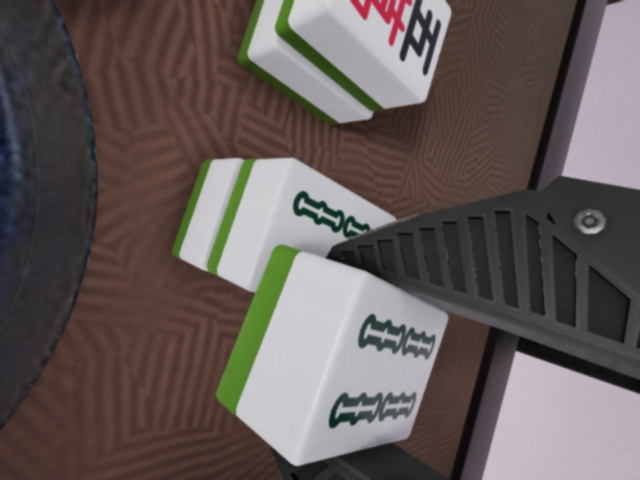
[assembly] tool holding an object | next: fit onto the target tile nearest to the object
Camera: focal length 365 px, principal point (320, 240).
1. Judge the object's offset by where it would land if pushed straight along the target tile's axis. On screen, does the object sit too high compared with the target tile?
No
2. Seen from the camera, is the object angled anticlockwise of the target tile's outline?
No
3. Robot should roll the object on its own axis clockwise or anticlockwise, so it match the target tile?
anticlockwise
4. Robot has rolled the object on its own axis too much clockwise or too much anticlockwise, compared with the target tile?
clockwise
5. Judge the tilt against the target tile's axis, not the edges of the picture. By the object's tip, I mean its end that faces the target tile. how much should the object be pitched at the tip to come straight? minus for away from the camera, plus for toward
-8°
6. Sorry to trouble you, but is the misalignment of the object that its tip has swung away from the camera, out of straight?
No
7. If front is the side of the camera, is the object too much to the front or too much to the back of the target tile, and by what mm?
Too much to the front, 3.3 mm.
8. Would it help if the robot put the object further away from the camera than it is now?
Yes
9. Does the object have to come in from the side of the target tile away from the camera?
No
